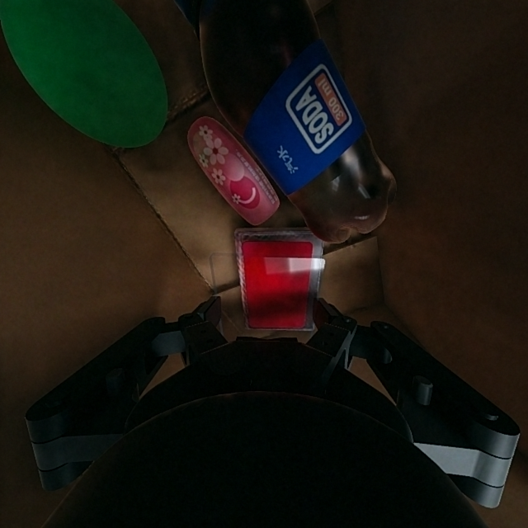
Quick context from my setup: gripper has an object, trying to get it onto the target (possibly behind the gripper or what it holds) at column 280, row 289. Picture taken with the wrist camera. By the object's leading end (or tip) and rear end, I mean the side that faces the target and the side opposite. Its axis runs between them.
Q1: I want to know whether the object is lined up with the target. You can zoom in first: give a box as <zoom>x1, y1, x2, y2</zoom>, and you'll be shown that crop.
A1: <zoom>140, 200, 360, 420</zoom>
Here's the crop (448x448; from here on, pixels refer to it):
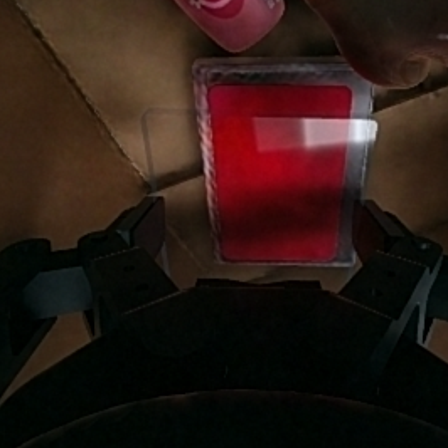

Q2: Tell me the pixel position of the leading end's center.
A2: [260, 241]

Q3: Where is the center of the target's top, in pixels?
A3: [286, 183]

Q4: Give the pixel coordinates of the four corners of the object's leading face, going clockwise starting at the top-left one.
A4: [144, 108], [382, 111], [338, 332], [177, 328]

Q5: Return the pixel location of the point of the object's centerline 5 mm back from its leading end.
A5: [260, 250]

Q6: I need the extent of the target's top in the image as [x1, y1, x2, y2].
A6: [199, 70, 380, 265]

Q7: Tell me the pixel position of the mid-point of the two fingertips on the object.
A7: [258, 214]

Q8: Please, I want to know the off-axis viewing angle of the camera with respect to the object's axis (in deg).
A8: 46

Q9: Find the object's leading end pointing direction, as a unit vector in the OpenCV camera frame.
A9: [0.02, -0.46, 0.89]

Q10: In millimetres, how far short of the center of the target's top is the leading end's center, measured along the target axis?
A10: 33.7 mm

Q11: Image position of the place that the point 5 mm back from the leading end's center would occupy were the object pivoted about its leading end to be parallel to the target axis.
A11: [260, 250]

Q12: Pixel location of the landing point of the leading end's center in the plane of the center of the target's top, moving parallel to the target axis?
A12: [260, 193]

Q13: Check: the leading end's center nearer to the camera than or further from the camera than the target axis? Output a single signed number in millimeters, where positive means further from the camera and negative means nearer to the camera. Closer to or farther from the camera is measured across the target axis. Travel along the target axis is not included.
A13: 6.1

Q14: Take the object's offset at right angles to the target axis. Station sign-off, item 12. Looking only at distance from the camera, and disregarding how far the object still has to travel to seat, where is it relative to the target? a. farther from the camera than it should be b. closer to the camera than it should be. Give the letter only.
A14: a

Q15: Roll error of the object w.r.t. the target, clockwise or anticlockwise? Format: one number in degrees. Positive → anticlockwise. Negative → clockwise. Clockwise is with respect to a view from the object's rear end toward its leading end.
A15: -2

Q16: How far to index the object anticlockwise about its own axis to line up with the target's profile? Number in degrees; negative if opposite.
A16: 2
